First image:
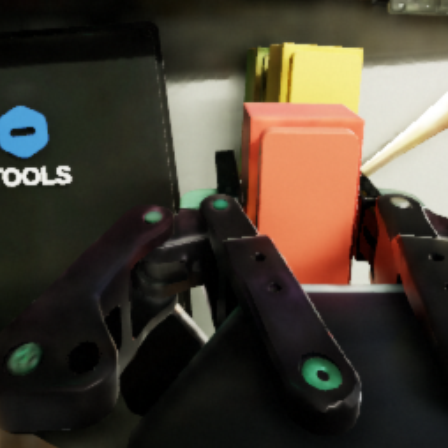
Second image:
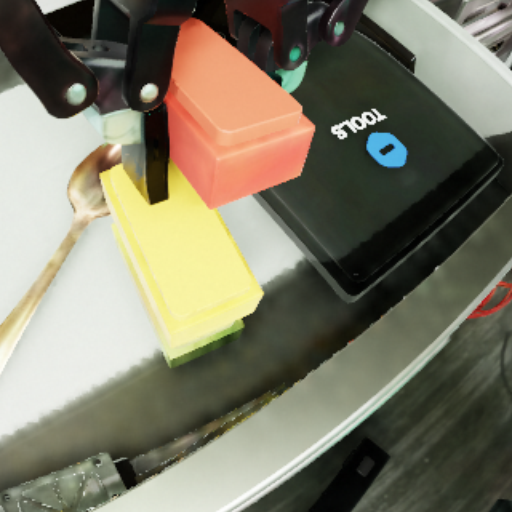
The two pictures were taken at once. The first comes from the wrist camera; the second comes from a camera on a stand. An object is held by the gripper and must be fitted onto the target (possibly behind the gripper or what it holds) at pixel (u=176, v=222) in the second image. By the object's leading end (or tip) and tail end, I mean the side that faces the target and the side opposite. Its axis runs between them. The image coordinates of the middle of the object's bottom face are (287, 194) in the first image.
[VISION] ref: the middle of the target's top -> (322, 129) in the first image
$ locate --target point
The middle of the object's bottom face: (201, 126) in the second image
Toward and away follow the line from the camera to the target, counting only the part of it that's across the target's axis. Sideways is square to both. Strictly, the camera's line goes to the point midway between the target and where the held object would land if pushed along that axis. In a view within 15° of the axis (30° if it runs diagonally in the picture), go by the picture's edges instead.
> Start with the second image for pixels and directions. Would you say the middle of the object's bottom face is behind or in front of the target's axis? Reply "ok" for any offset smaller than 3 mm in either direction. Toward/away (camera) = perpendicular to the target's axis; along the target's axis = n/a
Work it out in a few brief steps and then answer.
The second image: leading end at (201, 126), target at (176, 222)
The first image: leading end at (287, 194), target at (322, 129)
Let g be the gap along the axis, d the offset away from the second image's camera, and s the offset to the right in the second image
s ≈ 5.9 mm
In the second image it looks 30.8 mm out along the axis: 0.48 g + 0.88 d - 0.04 s = 30.8
In the first image it looks 24.4 mm across the axis (down is positive): 0.98 d - 0.2 s = 24.4
Solving: g = 16.8 mm, d = 26.1 mm
Answer: Behind
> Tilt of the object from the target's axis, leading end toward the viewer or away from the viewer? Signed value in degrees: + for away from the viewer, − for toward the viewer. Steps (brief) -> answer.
If it were straight, the object would be seen about 41° from end-on
It's seen about 51° from end-on
Its tail end leans 51 - 41 = 10° away from the viewer, so its leading end points toward the viewer
Answer: -10
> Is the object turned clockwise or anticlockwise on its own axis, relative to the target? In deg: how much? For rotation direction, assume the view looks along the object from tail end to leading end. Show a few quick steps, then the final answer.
Across its leading end, its midline runs from (156, 140) to (242, 115)
Matched to the target, that would run from (155, 138) to (243, 116)
So it's rolled about 4° anticlockwise
Answer: Anticlockwise, 4°
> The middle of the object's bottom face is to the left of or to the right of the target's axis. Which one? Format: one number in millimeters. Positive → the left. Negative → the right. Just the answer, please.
-5.9
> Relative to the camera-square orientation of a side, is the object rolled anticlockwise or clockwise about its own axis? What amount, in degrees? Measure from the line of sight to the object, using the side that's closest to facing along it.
Anticlockwise, 34°
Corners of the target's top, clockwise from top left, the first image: (293, 49), (364, 54), (351, 208), (281, 205)
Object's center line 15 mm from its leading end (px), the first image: (297, 216)
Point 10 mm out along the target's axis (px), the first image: (334, 134)
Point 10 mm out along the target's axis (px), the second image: (177, 206)
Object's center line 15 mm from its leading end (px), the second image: (205, 88)
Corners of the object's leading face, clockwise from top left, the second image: (116, 88), (194, 68), (300, 176), (209, 211)
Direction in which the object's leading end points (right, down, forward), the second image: [-0.04, 0.65, 0.76]
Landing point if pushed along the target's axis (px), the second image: (198, 158)
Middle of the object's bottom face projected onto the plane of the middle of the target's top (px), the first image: (273, 181)
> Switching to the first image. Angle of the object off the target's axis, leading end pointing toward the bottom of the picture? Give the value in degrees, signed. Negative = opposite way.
-11
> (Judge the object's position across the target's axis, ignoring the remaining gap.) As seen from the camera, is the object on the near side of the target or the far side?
near
